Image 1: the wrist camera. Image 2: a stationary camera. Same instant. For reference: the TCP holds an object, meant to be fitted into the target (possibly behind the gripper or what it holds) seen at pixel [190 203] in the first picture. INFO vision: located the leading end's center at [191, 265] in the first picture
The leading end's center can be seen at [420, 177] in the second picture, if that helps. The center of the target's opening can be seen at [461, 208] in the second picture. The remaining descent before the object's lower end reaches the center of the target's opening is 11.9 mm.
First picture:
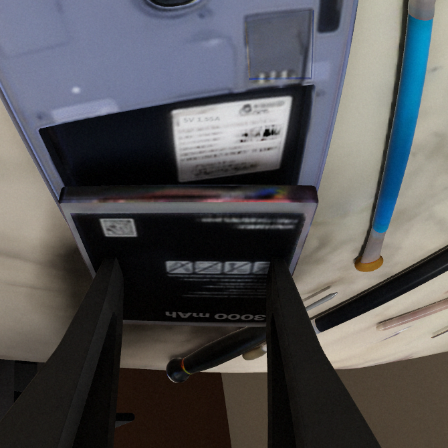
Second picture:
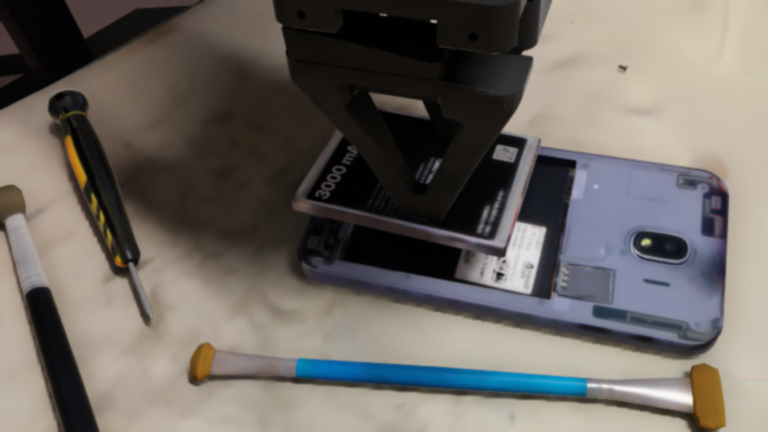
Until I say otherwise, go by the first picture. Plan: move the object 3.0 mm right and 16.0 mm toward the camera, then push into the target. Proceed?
No. Swing the object's back end 9 deg right and 2 deg away from the camera, pivoting on its leading end. Turn it 2 deg counterclockwise, as seen from its back end. Then make that move, and push it straight in.
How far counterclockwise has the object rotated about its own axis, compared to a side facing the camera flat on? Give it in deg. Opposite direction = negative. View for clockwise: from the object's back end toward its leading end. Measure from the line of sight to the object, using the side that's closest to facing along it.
2
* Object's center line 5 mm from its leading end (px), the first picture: [190, 279]
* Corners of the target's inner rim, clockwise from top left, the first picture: [35, 128], [317, 83], [283, 251], [110, 278]
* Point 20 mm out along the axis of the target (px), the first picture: [201, 263]
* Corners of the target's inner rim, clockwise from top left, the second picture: [385, 131], [578, 159], [551, 301], [337, 260]
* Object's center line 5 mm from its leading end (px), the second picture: [420, 167]
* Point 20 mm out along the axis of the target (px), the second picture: [460, 175]
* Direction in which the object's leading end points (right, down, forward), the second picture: [0.02, 0.71, 0.70]
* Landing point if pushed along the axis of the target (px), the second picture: [422, 196]
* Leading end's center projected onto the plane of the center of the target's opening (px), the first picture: [186, 233]
